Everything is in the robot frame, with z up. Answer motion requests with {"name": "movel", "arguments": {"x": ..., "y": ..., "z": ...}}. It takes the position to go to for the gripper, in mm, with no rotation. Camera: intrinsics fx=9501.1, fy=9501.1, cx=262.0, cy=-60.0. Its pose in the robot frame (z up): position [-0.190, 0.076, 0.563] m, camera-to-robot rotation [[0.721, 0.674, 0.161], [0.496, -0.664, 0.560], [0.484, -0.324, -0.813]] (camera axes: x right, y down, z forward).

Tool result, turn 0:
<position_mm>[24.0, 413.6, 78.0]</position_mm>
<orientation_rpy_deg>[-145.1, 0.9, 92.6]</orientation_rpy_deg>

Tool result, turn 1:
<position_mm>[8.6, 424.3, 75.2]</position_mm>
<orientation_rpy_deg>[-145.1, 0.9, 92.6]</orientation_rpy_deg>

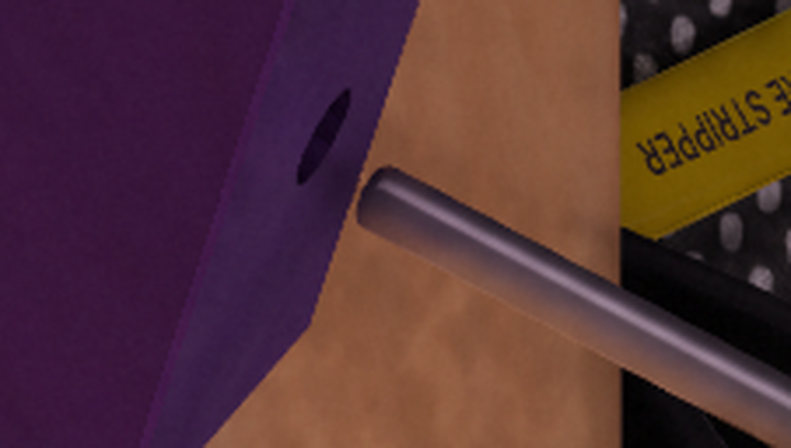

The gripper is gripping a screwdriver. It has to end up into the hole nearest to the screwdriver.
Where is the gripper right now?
[8.6, 424.3, 75.2]

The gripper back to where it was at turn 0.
{"name": "movel", "arguments": {"x": 24.0, "y": 413.6, "z": 78.0}}
